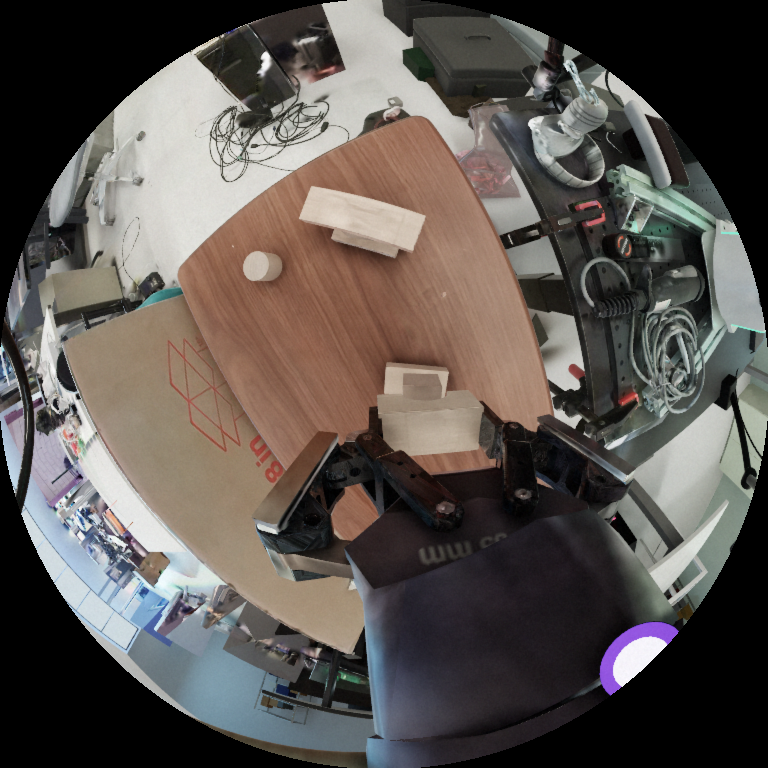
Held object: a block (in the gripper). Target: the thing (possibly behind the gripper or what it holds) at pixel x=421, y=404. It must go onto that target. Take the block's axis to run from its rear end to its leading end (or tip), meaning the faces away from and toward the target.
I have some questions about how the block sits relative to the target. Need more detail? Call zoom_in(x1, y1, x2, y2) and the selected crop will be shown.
zoom_in(360, 340, 500, 480)
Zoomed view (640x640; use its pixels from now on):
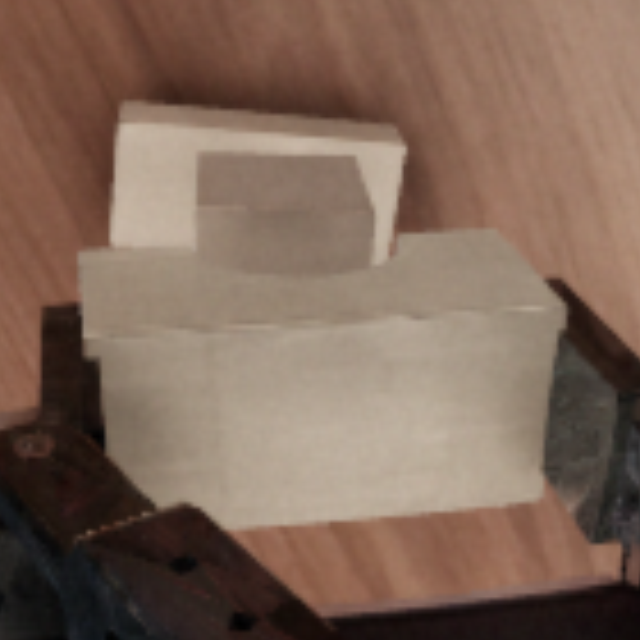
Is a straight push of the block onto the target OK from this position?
Not yet. Tilt the block's rear end 7° left, pivoting on its leading end. Shift the block 1.0 mm left and 3.5 mm away from the camera. Then guide it straight on.
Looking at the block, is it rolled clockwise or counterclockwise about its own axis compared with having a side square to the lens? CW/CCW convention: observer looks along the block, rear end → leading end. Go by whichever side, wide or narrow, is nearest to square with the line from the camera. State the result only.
clockwise
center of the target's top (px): (281, 296)
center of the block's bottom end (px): (292, 331)
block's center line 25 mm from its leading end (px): (326, 411)
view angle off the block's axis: 27°
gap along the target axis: 19.8 mm
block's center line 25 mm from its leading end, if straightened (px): (302, 418)
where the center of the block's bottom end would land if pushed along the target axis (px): (285, 276)
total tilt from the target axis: 7°
